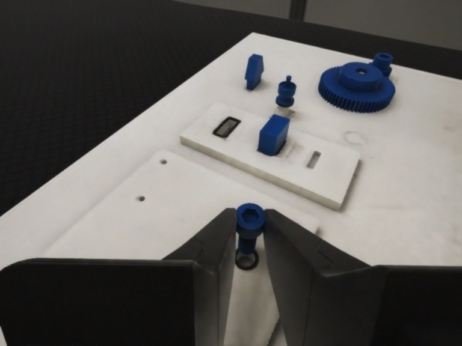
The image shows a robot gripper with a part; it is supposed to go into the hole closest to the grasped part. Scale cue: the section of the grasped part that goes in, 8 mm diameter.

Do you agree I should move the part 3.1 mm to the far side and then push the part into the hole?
No. That move goes the wrong way. Move the part 3.1 mm to the near side. Then guide it straight in.
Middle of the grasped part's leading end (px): [246, 247]
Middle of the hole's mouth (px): [245, 257]
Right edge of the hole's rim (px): [255, 258]
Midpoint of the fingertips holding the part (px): [246, 220]
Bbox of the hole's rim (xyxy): [236, 248, 255, 266]
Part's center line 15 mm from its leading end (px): [248, 231]
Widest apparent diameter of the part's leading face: 17 px
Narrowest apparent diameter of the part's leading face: 16 px
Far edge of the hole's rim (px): [246, 248]
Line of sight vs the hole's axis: 24°
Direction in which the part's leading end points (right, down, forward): [-0.01, 0.66, 0.75]
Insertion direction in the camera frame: [0.00, 0.66, 0.75]
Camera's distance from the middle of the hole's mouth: 13.4 cm
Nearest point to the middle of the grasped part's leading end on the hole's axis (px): [246, 253]
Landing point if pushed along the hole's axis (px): [246, 251]
